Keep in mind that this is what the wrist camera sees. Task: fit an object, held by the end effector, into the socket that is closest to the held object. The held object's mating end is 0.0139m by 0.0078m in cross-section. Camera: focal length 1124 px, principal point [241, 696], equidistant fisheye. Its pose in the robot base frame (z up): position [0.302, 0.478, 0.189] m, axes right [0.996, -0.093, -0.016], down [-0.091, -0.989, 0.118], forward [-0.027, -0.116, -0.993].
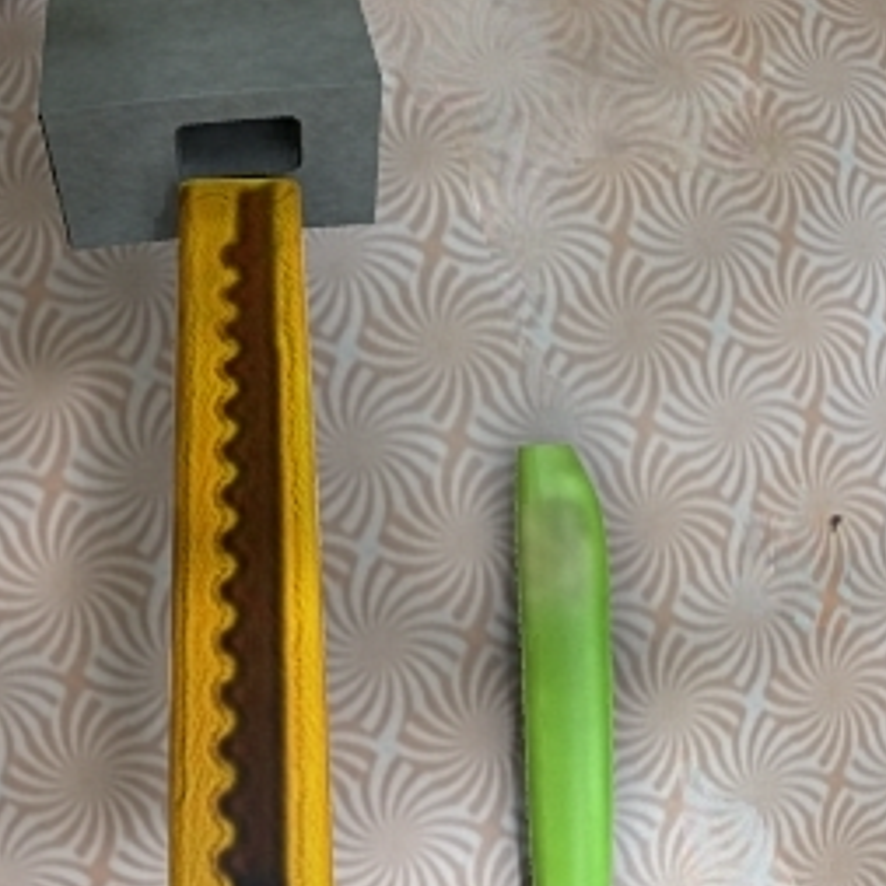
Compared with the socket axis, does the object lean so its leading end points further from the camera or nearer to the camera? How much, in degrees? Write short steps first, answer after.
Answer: If it were straight, the object would be seen about 42° from end-on
It's seen about 45° from end-on
Its tail end leans 45 - 42 = 3° further from the camera, so its leading end points nearer to the camera
Answer: Nearer, 3°
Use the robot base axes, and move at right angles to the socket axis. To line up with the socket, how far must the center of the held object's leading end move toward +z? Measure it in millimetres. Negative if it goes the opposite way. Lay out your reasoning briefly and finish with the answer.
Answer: Move to the right ≈ 0.6 mm, along [1.00, 0.01, 0.02]
Move further from the camera ≈ -5.3 mm, along [0.02, -0.49, -0.87]
z: 0.6 × 0.02 + -5.3 × -0.87 = 4.6 mm
Answer: 4.6
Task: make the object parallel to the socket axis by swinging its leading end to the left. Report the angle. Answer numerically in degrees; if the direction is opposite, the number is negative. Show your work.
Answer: Leading end at [239, 196]
50 mm back along its center line: [245, 576]
If it were straight, that would be at [278, 561]
The difference has a component of 34.7 px to the left
At about 10.73 px/mm, that's 34.7 / 10.73 = 3.2 mm
Its tail end leans asin(3.2 / 50) = 4° that way, so its leading end points to the right
Answer: 4
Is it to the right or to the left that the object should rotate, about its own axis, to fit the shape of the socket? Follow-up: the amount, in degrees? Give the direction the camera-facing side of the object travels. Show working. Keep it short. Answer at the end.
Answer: Across its leading end, its midline runs from [179, 198] to [298, 196]
Matched to the socket, that would run from [179, 199] to [298, 194]
So it's rolled about 2° to the right
Answer: Left, 2°
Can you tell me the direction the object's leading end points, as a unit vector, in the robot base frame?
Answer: [0.06, 0.89, -0.45]
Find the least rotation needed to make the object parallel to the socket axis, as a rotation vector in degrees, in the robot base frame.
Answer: [-3, 2, 3]
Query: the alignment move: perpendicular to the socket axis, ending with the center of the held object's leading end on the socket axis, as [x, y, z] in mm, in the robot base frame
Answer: [0.5, 2.6, 4.7]
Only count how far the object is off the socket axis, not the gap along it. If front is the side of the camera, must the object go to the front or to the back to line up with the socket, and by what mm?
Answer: To the front, 5.3 mm.
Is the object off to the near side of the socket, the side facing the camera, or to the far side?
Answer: far
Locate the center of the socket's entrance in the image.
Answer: [239, 148]
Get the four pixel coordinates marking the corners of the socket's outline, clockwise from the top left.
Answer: [172, 126], [302, 115], [302, 170], [178, 181]
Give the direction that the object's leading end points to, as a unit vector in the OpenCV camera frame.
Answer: [-0.01, -0.94, 0.34]
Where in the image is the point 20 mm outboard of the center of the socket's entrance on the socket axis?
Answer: [252, 266]
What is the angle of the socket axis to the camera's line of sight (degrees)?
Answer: 39°
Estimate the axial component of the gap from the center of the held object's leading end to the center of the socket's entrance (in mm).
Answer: 2.7 mm
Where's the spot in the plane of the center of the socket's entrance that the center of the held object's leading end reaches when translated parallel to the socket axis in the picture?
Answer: [237, 182]
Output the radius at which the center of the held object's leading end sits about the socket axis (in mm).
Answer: 5.4 mm
